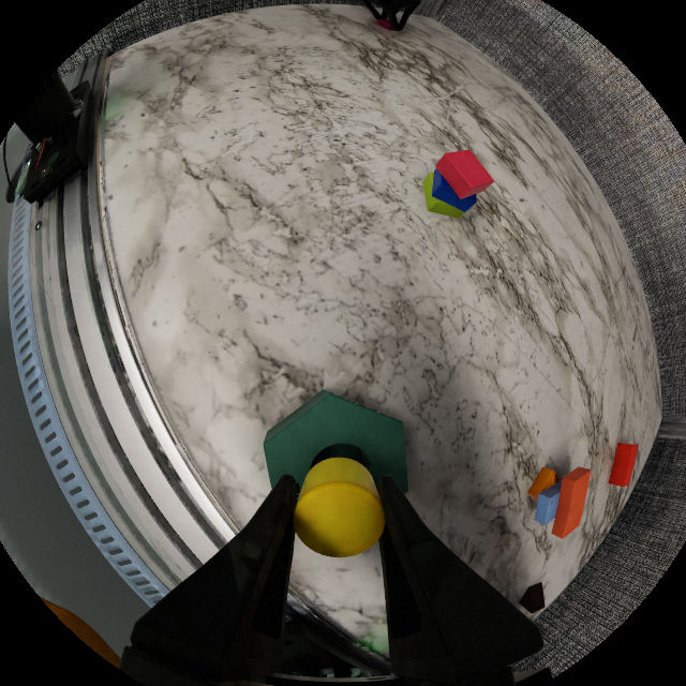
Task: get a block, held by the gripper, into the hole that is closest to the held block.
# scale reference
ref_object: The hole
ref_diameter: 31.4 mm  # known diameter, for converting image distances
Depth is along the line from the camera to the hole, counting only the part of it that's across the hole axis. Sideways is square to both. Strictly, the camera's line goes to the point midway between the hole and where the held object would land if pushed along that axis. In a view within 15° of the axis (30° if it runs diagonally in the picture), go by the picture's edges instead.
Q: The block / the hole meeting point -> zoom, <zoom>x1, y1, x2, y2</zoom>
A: <zoom>280, 390, 440, 550</zoom>
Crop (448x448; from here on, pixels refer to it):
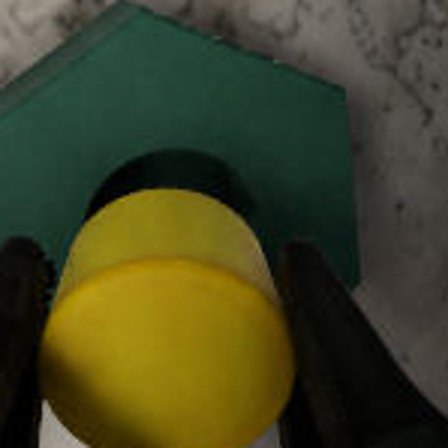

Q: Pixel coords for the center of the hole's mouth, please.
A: [172, 232]

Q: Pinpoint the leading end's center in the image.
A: [166, 277]

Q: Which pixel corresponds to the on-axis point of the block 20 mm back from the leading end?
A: [166, 335]

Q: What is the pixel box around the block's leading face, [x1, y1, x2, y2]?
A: [67, 186, 264, 360]

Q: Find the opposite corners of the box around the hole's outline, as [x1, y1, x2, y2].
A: [83, 148, 257, 309]

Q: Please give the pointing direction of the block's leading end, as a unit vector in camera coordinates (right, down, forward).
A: [-0.02, 0.14, 0.99]

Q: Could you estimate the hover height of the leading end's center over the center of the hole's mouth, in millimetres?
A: 20.1

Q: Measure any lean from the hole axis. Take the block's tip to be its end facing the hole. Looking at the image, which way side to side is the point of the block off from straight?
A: Right

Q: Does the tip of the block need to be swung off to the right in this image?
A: No.

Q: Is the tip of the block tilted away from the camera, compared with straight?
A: Yes

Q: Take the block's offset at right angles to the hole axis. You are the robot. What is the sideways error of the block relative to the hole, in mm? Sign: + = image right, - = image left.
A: -4.3 mm

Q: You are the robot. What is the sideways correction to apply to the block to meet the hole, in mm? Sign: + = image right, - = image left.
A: +4.3 mm

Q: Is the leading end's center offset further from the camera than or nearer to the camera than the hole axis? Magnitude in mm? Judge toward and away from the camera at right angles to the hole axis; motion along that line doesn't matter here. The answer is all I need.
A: 2.3 mm nearer
